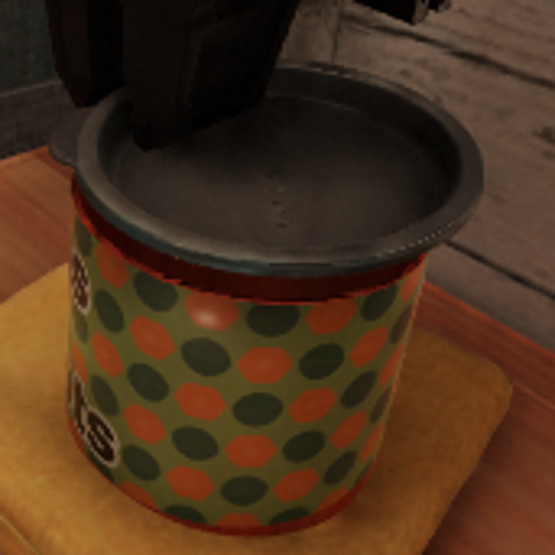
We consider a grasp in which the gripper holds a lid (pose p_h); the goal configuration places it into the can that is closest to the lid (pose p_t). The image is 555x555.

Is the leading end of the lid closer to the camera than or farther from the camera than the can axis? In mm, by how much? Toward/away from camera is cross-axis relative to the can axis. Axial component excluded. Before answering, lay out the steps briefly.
Bottom at (275, 173), can at (254, 186)
Gap along the axis ≈ 5.7 mm
Pushed straight in, it lands at (270, 202)
Its miss has a component of 13.0 px closer to the camera
Scale that way ≈ 2.96 px/mm
Offset = 13.0 / 2.96 = 4.4 mm
So: closer, 4.4 mm
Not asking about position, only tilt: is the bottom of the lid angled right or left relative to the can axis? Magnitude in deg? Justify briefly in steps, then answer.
Bottom at (275, 173)
10 mm back along its center line: (278, 121)
If it were straight, that would be at (283, 120)
The difference has a component of 4.5 px left
At about 6.18 px/mm, that's 4.5 / 6.18 = 0.7 mm
Its tail end leans asin(0.7 / 10) = 4° that way, so its bottom points right
So: right, 4 degrees
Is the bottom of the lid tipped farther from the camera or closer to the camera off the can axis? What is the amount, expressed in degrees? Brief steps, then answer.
Bottom at (275, 173)
10 mm back along its center line: (278, 121)
If it were straight, that would be at (283, 120)
The difference has a component of 1.3 px closer to the camera
At about 2.65 px/mm, that's 1.3 / 2.65 = 0.5 mm
Its tail end leans asin(0.5 / 10) = 3° that way, so its bottom points farther from the camera
So: farther, 3 degrees
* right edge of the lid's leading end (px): (444, 188)
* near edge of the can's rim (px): (236, 295)
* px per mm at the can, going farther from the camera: 2.9
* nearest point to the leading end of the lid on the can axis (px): (258, 158)
